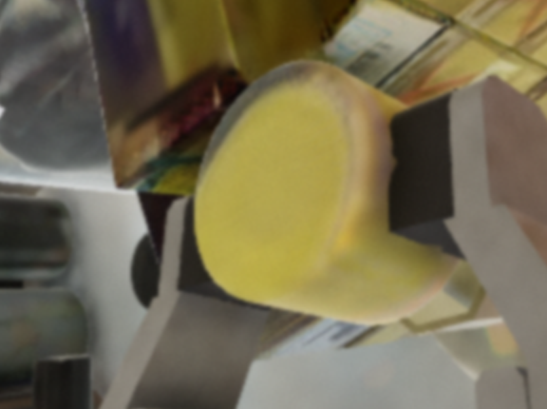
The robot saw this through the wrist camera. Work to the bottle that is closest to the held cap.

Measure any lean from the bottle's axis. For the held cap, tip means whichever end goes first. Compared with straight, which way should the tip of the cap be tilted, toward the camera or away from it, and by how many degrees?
Away from the camera, 3°
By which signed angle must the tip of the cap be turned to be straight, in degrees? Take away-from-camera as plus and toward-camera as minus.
+3°
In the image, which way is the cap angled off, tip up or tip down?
Tip down
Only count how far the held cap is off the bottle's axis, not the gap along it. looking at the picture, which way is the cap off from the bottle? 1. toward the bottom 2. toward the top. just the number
2
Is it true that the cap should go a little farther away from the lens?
No
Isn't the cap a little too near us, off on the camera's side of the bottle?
No
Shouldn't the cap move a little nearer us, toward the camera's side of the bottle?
Yes
